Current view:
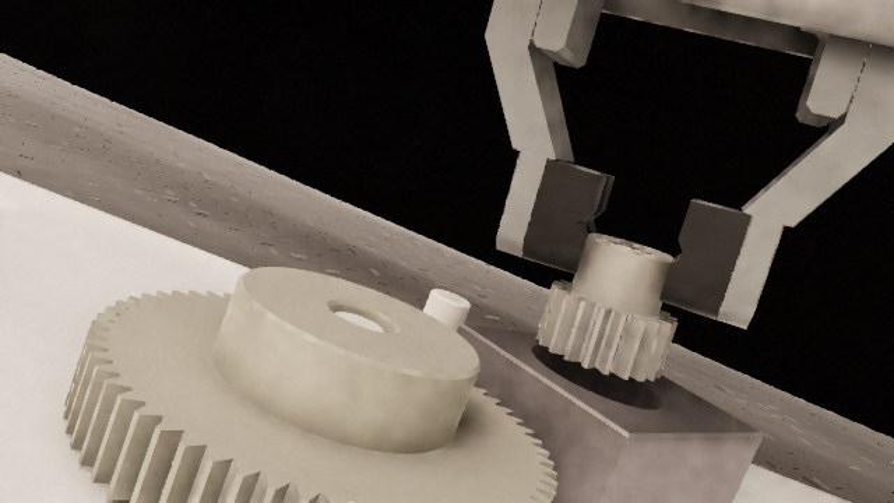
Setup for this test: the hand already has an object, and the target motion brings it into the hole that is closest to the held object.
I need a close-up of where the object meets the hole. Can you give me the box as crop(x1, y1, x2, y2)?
crop(410, 200, 700, 490)
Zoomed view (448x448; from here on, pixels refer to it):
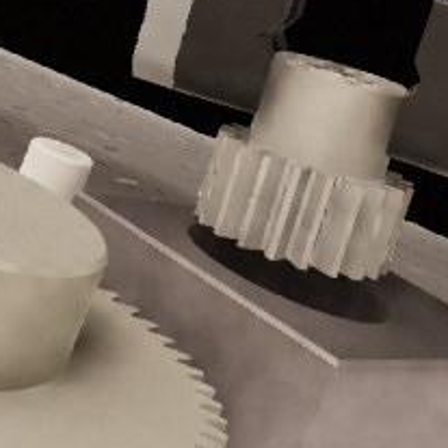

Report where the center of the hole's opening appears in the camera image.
(287, 270)

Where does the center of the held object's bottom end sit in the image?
(288, 240)

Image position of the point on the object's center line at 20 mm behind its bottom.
(340, 75)

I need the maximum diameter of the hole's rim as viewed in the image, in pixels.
220 px

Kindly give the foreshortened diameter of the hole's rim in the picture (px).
48 px

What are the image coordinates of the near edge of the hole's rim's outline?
(277, 295)

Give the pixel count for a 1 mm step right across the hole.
9.1

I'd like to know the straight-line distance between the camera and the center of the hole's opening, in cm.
14.5 cm

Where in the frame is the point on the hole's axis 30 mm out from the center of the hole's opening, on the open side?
(393, 25)

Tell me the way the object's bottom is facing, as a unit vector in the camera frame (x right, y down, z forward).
[-0.26, 0.95, 0.16]

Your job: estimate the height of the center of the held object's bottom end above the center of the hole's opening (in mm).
3 mm

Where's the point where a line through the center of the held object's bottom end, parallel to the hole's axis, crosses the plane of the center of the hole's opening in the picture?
(279, 261)

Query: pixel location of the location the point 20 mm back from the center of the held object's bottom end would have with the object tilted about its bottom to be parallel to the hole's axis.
(357, 80)

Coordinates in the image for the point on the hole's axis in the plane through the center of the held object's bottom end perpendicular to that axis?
(297, 248)

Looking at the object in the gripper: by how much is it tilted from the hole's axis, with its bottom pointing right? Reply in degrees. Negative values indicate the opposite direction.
5

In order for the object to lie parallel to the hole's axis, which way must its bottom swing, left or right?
Left

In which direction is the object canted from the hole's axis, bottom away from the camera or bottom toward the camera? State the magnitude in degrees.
Away, 2°

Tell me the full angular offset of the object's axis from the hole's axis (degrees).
6°
